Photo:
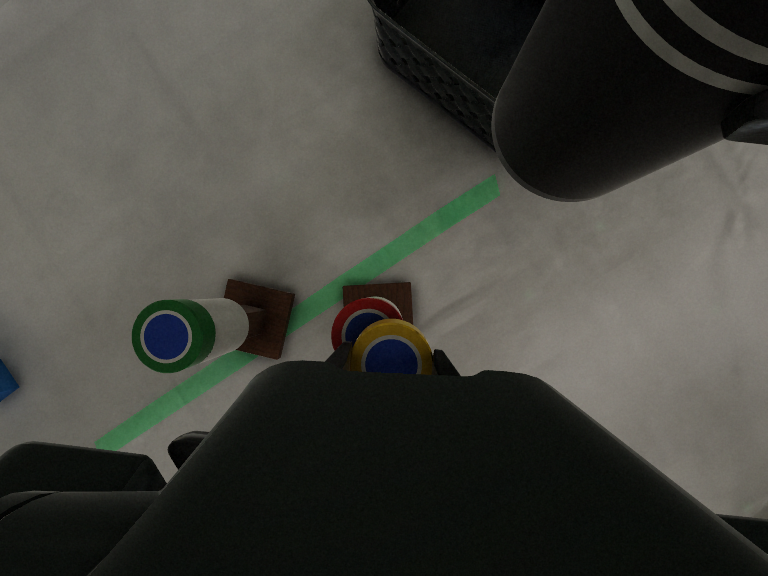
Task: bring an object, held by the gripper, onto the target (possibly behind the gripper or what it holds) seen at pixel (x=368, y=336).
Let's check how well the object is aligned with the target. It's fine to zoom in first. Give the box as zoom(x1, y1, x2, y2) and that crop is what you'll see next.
zoom(310, 260, 550, 500)
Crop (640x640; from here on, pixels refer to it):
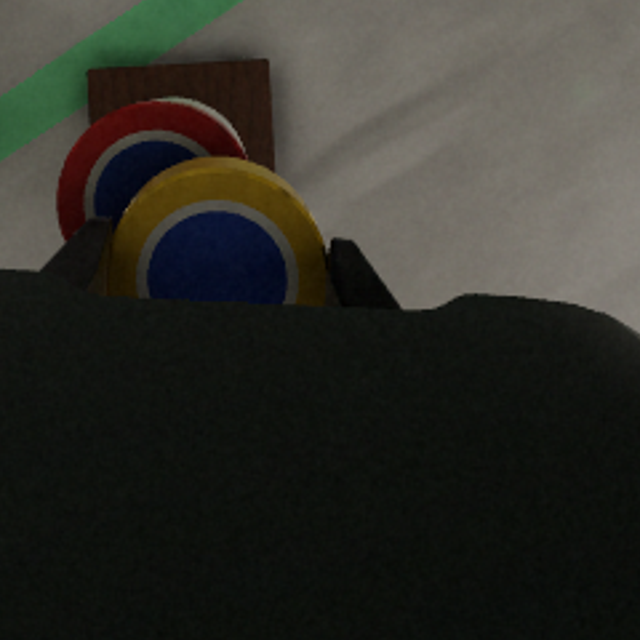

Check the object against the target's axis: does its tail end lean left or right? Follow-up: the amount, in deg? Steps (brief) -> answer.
Leading end at (217, 258)
10 mm back along its center line: (217, 274)
If it were straight, that would be at (217, 270)
The difference has a component of 0.0 px right
At about 5.49 px/mm, that's 0.0 / 5.49 = 0.0 mm
Its tail end leans asin(0.0 / 10) = 0° that way
=> 0°

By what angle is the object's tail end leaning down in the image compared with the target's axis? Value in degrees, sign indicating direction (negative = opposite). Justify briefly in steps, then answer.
Leading end at (217, 258)
10 mm back along its center line: (217, 274)
If it were straight, that would be at (217, 270)
The difference has a component of 4.1 px down in the image
At about 5.5 px/mm, that's 4.1 / 5.5 = 0.7 mm
Its tail end leans asin(0.7 / 10) = 4° that way, so its leading end points up in the image
=> 4

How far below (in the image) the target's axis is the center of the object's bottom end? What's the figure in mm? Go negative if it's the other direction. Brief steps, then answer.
Leading end at (217, 258), target at (156, 202)
Gap along the axis ≈ 3.7 mm
Pushed straight on, it lands at (217, 254)
Its miss has a component of 50.9 px down in the image
Scale that way ≈ 5.02 px/mm
Offset = 50.9 / 5.02 = 10.1 mm
=> 10.1

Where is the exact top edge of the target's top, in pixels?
(156, 100)

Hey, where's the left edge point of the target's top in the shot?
(54, 202)

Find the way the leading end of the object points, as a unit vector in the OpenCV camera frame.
[0.03, -0.07, 1.00]

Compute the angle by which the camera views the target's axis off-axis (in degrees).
10°

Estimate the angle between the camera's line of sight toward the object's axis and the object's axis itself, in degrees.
17°
